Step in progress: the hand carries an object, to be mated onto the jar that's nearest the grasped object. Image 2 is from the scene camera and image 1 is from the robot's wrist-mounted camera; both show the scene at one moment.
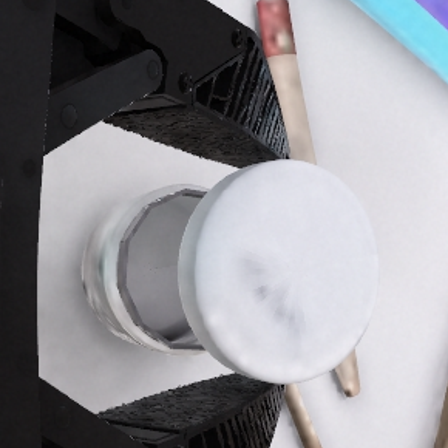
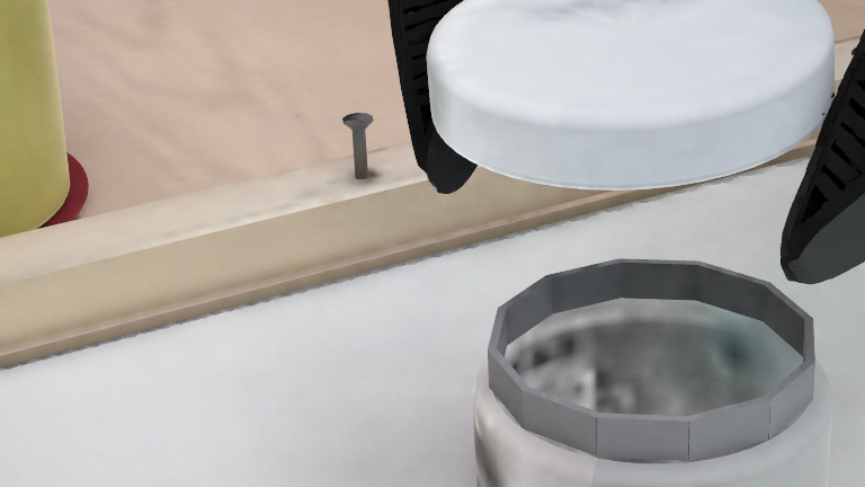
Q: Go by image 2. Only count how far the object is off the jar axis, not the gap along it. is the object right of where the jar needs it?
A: no
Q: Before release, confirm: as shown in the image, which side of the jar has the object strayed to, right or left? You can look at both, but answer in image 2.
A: Left
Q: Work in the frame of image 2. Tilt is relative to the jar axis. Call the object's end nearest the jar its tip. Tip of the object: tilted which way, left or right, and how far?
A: 2° to the right
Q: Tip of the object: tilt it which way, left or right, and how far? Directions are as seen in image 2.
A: 2° to the left
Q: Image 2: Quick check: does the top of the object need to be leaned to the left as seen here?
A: No.
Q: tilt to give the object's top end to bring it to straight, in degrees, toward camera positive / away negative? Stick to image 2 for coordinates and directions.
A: -3°
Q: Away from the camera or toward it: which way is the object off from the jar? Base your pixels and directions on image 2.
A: toward
